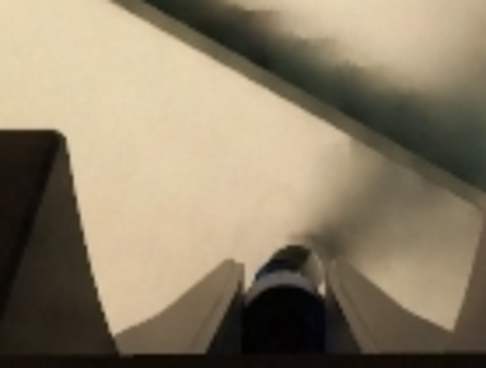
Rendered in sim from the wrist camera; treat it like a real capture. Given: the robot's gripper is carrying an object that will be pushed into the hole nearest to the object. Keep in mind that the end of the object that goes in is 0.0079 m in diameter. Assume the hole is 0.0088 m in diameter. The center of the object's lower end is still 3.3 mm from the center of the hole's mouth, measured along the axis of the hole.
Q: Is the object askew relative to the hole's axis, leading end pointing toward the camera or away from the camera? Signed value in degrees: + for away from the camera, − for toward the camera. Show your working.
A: If it were straight, the object would be seen about 22° from end-on
It's seen about 12° from end-on
Its back end leans 22 - 12 = 10° toward the camera, so its leading end points away from the camera
So: 10

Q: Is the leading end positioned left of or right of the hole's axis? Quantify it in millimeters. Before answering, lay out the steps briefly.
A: Leading end at (278, 286), hole at (293, 276)
Gap along the axis ≈ 3.3 mm
Pushed straight in, it lands at (276, 277)
Its miss has a component of 16.8 px left
Scale that way ≈ 6.56 px/mm
Offset = 16.8 / 6.56 = 2.6 mm
So: 2.6 mm left

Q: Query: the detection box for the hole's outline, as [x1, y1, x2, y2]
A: [264, 246, 322, 306]

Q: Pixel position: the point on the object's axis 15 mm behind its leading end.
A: (281, 312)

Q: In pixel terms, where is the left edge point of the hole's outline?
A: (264, 283)

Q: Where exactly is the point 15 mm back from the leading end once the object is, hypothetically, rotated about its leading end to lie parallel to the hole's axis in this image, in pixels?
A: (285, 332)

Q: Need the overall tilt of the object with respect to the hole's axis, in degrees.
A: 10
